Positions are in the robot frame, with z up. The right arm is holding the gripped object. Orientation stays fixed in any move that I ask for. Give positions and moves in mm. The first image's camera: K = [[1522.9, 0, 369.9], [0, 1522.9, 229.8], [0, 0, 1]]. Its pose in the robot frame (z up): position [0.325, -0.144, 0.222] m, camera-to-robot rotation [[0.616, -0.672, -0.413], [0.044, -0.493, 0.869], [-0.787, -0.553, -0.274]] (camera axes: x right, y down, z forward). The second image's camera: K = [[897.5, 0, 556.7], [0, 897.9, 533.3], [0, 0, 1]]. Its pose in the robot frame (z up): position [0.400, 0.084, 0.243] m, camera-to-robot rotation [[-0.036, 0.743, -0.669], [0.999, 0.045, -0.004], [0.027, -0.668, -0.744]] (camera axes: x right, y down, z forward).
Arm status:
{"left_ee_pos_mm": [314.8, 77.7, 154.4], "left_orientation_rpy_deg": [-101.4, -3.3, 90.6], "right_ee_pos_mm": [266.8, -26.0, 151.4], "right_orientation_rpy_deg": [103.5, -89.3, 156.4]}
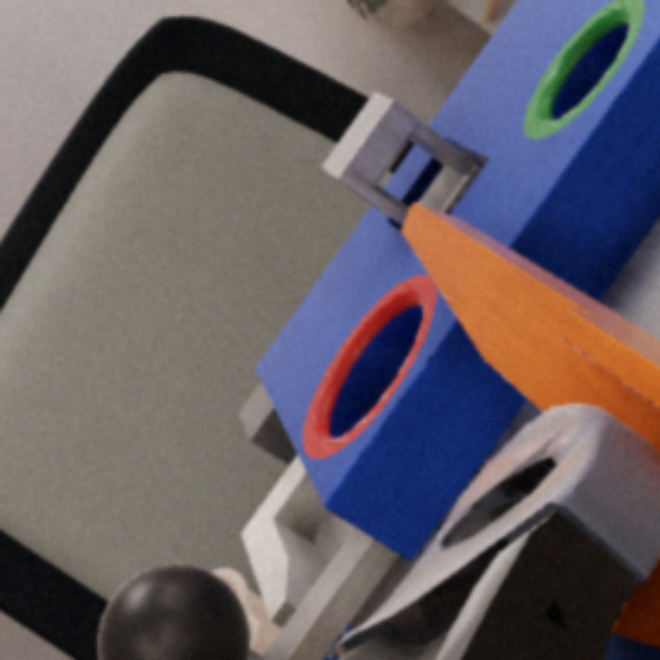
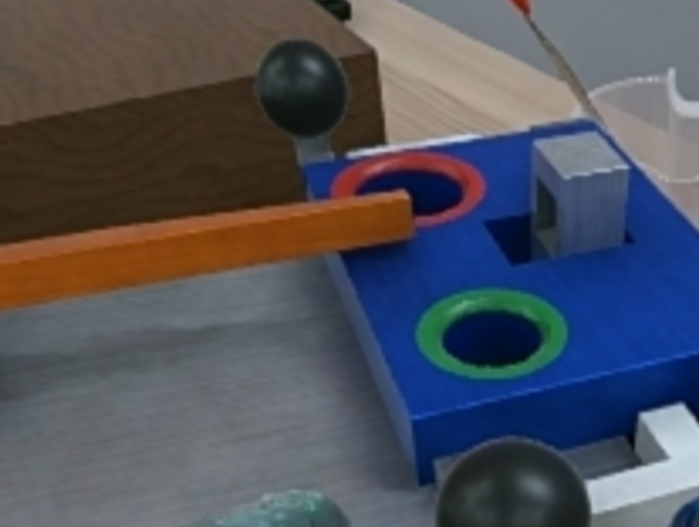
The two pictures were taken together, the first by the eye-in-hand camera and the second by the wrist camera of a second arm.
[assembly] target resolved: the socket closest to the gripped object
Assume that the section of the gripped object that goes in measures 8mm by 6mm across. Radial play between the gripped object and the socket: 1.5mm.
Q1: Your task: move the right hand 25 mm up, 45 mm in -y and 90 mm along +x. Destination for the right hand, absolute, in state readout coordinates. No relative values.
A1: [356.8, -71.0, 176.4]
